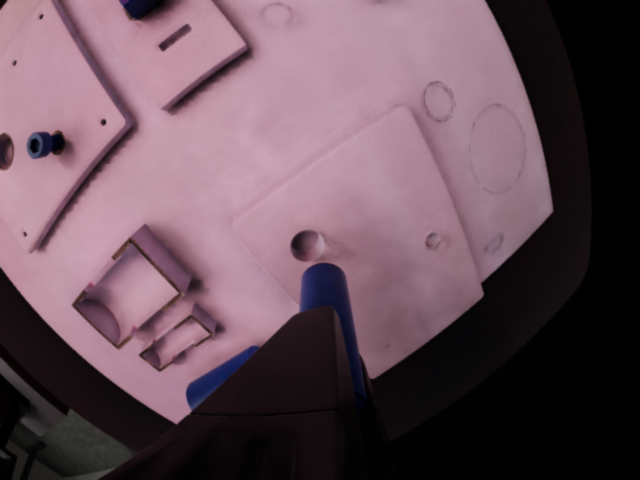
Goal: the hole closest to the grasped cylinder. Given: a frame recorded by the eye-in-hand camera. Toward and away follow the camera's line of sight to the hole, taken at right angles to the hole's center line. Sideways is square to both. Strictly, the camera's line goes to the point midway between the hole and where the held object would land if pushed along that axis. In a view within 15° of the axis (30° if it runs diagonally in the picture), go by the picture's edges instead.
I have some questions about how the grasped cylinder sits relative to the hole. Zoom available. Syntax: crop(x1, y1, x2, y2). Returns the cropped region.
crop(260, 190, 390, 320)
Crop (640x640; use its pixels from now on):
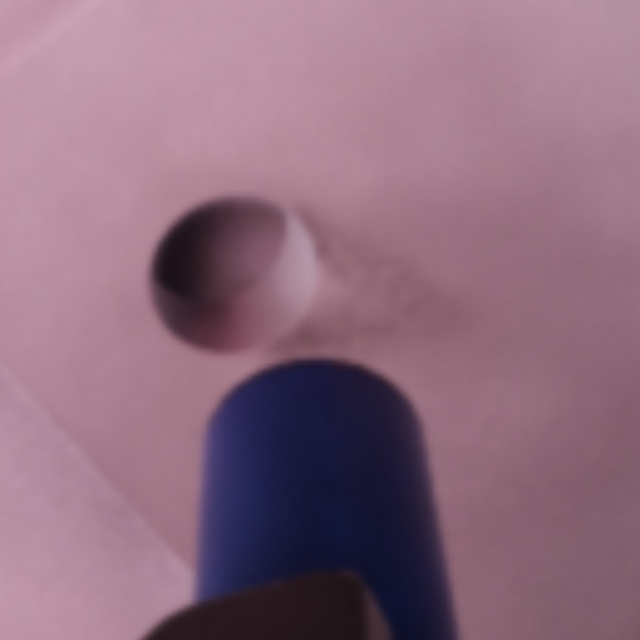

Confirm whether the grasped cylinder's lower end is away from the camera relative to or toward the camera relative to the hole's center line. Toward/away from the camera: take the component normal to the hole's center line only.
Toward

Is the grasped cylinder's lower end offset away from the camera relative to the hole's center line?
No

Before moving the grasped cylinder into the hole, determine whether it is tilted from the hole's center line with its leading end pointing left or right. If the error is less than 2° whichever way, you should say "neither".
Right

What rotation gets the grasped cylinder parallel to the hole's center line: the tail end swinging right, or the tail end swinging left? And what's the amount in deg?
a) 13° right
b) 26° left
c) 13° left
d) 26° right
a

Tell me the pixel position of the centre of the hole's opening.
[234, 276]

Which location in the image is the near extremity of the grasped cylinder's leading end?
[271, 362]

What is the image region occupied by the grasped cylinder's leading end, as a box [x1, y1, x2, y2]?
[202, 354, 424, 536]

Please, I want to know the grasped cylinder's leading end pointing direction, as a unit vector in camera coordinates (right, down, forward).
[-0.02, -0.45, 0.90]

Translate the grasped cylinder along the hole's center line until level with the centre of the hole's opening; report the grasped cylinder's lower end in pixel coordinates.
[210, 233]
